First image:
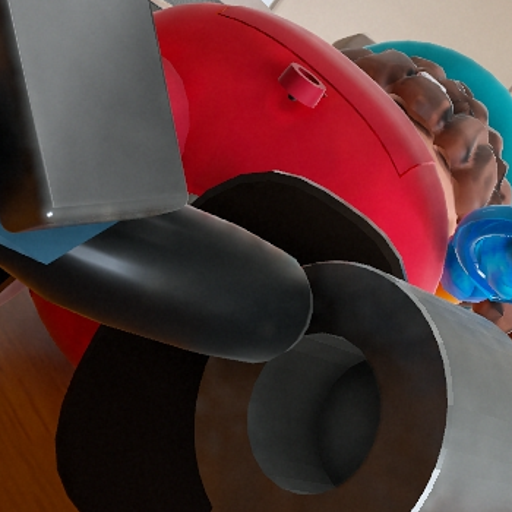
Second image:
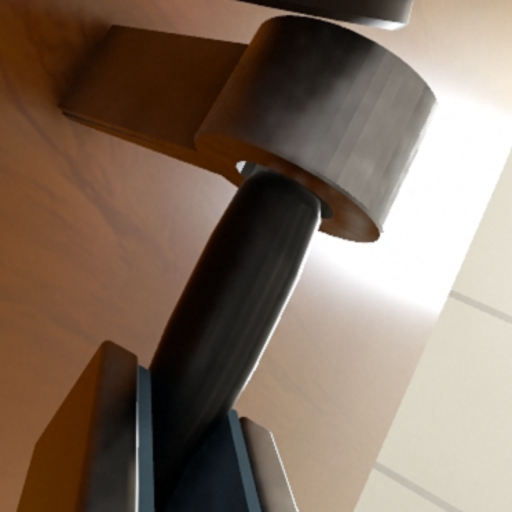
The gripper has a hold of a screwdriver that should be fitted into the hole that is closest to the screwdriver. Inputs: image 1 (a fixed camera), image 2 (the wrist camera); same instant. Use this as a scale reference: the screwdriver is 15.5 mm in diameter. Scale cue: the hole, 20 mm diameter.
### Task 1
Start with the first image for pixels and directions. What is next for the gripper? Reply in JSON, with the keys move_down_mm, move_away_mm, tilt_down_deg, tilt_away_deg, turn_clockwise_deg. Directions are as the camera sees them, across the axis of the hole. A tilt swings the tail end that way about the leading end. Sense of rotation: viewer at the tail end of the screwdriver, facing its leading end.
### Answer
{"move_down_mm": 11.0, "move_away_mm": -8.2, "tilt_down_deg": 0, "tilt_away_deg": 2, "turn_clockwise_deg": 0}
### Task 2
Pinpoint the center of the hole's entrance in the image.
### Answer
[311, 413]
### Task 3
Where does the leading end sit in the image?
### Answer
[279, 312]
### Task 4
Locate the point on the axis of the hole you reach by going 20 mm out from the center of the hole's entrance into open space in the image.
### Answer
[206, 387]
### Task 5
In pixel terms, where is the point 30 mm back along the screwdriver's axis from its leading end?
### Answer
[116, 253]
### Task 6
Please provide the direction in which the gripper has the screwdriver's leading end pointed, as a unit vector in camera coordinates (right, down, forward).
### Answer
[0.56, 0.14, 0.82]
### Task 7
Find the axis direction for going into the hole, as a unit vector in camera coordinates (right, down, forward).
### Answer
[0.59, 0.14, 0.80]
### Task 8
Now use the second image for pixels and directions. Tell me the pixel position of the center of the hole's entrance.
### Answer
[284, 190]
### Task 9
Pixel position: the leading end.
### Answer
[291, 182]
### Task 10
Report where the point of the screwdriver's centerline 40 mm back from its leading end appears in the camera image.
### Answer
[175, 417]
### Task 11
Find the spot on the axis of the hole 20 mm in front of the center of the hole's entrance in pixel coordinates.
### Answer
[232, 288]
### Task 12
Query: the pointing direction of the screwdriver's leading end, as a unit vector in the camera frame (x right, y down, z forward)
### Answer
[0.45, -0.83, 0.32]
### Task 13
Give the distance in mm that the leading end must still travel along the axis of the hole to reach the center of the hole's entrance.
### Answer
1.5 mm
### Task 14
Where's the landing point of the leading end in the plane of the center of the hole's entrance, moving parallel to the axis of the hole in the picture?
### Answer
[295, 174]
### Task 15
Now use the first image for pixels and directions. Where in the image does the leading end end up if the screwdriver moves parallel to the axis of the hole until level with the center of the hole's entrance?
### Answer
[286, 314]
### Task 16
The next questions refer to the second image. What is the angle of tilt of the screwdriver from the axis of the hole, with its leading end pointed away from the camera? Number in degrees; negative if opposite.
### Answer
-1
